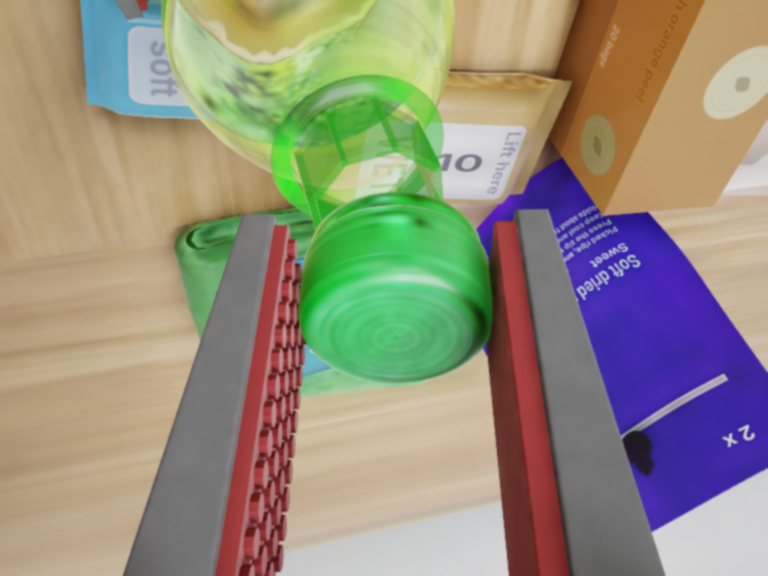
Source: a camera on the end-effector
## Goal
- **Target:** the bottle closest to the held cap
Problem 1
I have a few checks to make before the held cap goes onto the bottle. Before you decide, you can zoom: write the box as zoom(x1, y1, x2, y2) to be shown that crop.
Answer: zoom(210, 50, 500, 340)
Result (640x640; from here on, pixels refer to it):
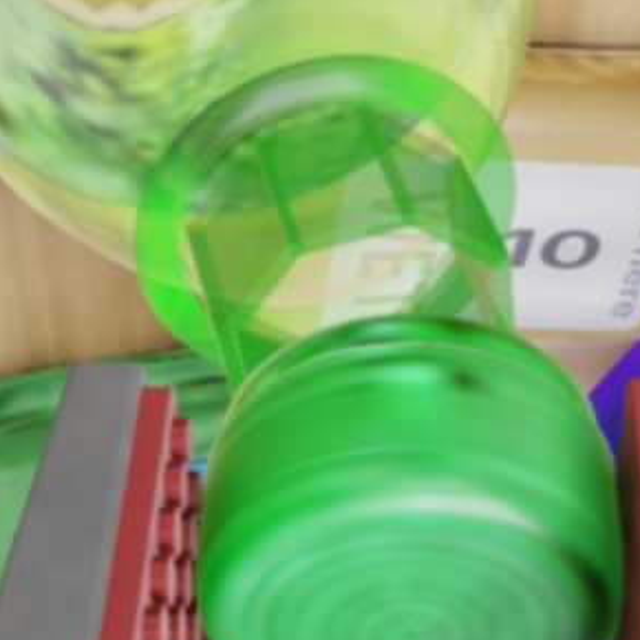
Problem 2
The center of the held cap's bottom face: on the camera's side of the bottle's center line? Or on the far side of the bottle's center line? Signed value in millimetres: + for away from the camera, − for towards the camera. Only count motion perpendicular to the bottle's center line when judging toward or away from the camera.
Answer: 3.2
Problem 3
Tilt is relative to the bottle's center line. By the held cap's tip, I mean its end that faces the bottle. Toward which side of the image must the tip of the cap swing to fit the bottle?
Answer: Left
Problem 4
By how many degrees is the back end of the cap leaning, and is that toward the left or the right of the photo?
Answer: 15°, toward the left.
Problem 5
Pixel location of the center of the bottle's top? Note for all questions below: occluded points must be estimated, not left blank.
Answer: [372, 341]
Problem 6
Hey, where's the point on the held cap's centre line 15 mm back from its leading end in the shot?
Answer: [410, 610]
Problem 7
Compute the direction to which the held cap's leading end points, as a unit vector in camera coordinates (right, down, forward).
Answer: [0.01, -0.76, 0.64]
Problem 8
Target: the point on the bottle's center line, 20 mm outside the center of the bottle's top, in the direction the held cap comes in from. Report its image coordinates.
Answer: [445, 531]
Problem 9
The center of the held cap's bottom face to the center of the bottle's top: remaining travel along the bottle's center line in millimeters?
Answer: 9.0 mm
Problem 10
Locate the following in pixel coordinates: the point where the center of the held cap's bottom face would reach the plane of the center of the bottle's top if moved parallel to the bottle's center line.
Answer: [379, 371]
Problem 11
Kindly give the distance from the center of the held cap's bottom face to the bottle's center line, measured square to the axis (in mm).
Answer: 3.3 mm
